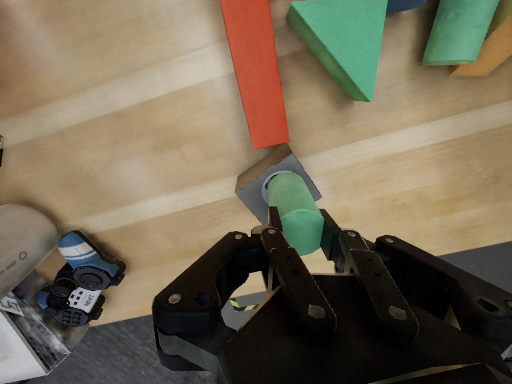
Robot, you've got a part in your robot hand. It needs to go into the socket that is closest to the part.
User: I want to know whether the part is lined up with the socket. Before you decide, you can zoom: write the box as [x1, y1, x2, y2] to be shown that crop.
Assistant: [230, 140, 330, 240]
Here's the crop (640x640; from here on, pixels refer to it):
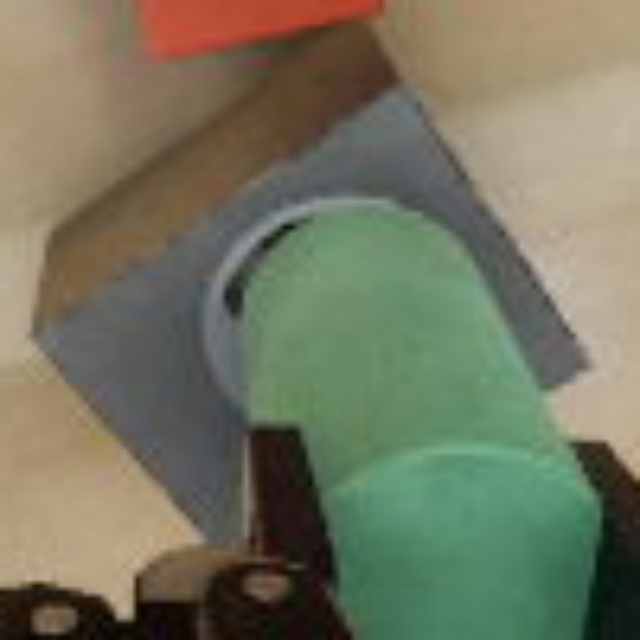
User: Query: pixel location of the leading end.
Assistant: [361, 317]
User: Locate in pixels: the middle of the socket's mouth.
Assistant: [340, 325]
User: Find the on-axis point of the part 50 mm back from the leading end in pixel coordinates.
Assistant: [412, 486]
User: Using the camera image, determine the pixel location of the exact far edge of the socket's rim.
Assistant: [370, 426]
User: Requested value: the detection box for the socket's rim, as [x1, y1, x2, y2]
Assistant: [218, 210, 462, 431]
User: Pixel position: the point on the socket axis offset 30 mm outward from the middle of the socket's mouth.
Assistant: [365, 416]
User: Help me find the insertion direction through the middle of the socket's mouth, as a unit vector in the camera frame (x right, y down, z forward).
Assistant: [-0.01, -0.43, 0.90]
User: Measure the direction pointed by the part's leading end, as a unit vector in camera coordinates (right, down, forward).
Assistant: [0.00, -0.43, 0.90]
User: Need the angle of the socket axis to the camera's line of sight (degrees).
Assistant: 26°
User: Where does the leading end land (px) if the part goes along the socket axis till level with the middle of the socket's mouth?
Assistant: [358, 308]
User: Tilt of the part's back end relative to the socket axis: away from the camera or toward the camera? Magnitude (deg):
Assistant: 0°
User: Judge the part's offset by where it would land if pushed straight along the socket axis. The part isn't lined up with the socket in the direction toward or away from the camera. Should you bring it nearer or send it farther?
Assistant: Farther
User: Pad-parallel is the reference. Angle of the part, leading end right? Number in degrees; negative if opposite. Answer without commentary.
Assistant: 0
